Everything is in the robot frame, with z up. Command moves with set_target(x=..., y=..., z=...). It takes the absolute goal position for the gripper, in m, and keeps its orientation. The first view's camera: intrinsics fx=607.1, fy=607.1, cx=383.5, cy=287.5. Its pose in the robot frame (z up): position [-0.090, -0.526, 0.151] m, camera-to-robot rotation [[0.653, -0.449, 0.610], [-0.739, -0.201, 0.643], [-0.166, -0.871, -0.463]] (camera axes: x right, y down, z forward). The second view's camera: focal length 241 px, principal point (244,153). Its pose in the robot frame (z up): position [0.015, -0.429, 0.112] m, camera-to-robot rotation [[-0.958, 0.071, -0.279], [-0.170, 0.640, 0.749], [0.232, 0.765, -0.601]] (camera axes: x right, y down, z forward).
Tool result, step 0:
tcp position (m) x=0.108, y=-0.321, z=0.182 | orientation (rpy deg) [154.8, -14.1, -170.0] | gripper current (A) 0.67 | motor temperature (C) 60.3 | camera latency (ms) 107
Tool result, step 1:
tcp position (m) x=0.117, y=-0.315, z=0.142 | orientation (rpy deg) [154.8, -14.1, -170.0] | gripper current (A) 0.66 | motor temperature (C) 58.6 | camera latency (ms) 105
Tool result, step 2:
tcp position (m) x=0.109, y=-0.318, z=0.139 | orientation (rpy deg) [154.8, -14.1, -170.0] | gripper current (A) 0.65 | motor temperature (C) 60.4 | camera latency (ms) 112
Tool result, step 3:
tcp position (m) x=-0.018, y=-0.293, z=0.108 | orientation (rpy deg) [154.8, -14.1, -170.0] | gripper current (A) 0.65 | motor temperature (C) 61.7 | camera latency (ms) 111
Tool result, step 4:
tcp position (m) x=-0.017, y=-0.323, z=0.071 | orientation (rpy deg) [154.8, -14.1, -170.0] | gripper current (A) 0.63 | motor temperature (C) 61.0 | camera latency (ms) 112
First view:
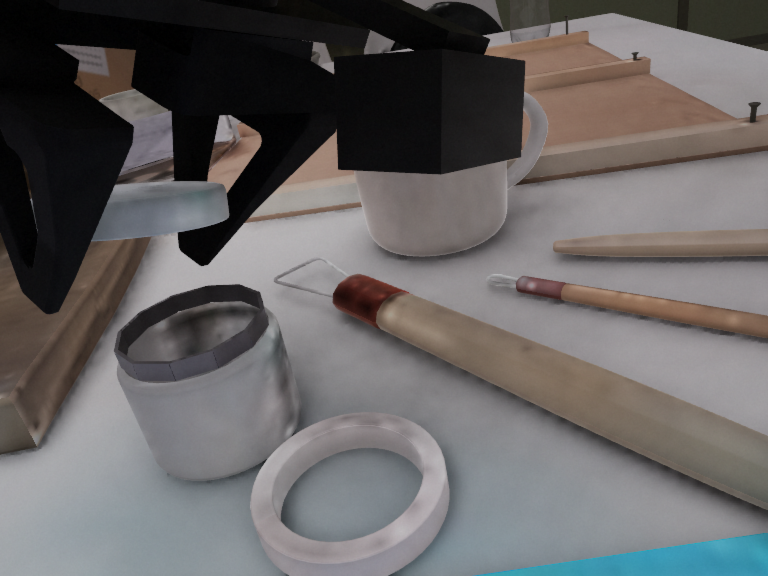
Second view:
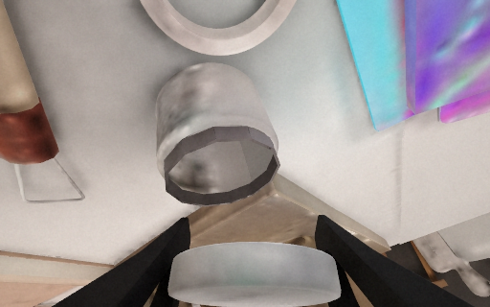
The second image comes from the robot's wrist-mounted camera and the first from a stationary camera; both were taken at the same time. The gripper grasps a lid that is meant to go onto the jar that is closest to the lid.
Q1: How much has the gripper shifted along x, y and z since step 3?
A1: x=0.001, y=-0.030, z=-0.037
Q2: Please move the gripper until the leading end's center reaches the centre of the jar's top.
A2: set_target(x=-0.013, y=-0.327, z=0.032)
